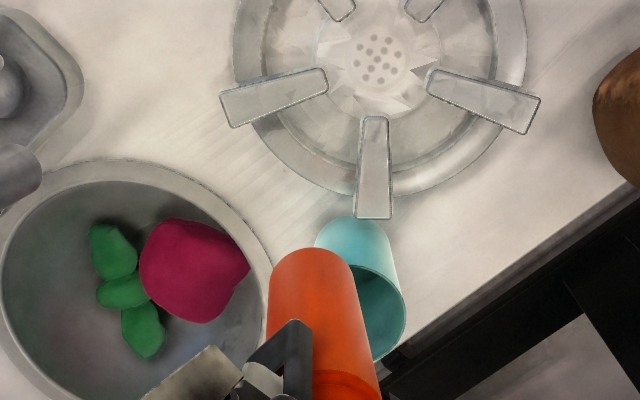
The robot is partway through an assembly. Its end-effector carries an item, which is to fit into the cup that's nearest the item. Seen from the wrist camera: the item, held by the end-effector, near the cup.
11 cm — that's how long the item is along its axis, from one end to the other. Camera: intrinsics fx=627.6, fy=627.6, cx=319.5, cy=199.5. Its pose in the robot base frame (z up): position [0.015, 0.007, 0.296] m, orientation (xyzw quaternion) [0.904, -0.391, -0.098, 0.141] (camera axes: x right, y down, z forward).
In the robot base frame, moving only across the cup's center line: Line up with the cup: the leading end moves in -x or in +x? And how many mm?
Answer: 2.6 mm -x

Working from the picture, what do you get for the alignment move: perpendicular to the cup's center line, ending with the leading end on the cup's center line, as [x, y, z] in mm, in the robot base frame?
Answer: [-2.6, -22.6, 0.0]

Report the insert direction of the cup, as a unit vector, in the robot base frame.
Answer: [0.00, 0.00, -1.00]

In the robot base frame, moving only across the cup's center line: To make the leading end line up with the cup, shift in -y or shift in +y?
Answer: -y

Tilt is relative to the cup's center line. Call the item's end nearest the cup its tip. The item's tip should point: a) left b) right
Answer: b

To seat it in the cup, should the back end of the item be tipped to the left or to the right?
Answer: left

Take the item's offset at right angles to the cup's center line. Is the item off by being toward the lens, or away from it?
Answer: Toward the lens, 15.8 mm.

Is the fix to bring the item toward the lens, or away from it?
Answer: Away from the lens, 15.8 mm.

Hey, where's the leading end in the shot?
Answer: (311, 284)

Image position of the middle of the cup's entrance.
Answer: (348, 316)

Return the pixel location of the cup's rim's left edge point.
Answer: (294, 310)

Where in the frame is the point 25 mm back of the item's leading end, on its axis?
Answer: (314, 317)

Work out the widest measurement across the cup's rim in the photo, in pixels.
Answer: 109

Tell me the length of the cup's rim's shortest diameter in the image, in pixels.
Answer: 95

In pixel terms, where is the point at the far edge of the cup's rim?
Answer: (343, 363)

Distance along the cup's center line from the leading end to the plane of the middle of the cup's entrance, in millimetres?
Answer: 6.0 mm

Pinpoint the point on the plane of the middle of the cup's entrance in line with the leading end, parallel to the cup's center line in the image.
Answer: (312, 278)

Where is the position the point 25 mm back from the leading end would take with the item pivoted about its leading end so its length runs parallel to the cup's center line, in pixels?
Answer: (306, 316)
